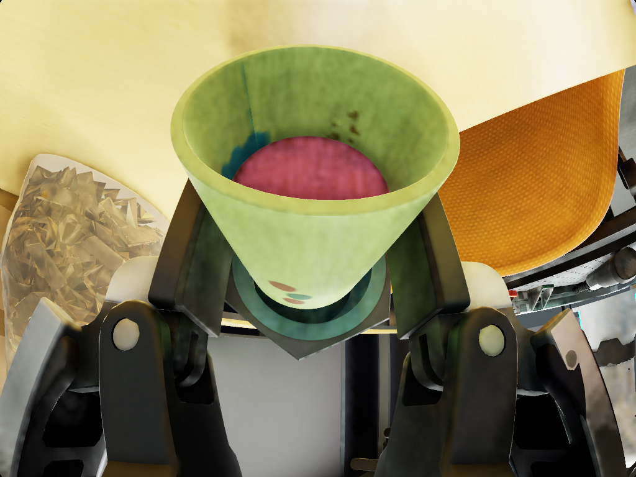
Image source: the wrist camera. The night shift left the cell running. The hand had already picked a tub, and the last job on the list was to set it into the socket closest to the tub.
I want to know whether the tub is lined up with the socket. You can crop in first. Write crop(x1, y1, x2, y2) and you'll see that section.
crop(150, 10, 480, 340)
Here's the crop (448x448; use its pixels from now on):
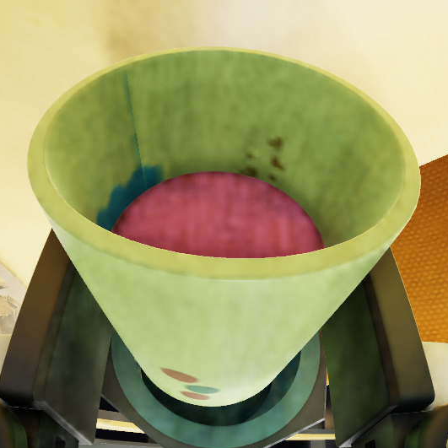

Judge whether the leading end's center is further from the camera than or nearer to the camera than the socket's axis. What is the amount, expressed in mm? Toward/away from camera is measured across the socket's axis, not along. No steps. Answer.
further, 0.3 mm

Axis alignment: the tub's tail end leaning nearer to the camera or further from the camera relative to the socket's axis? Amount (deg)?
further, 5°

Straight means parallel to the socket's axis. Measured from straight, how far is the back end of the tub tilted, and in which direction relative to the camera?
5°, away from the camera

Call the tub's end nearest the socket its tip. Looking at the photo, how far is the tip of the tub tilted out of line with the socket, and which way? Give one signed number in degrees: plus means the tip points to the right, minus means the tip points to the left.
7°

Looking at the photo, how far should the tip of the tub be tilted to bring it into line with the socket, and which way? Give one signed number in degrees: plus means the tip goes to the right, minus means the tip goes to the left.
-7°
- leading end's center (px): [211, 331]
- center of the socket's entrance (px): [219, 339]
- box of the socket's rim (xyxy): [132, 263, 300, 425]
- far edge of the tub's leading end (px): [235, 271]
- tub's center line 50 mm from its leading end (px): [225, 151]
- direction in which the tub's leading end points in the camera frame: [-0.07, 0.48, 0.87]
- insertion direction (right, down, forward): [-0.15, 0.37, 0.92]
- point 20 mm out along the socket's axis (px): [232, 308]
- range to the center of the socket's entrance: 8.8 cm
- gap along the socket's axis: 2.7 mm
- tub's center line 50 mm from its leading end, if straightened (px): [260, 189]
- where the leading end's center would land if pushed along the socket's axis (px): [210, 334]
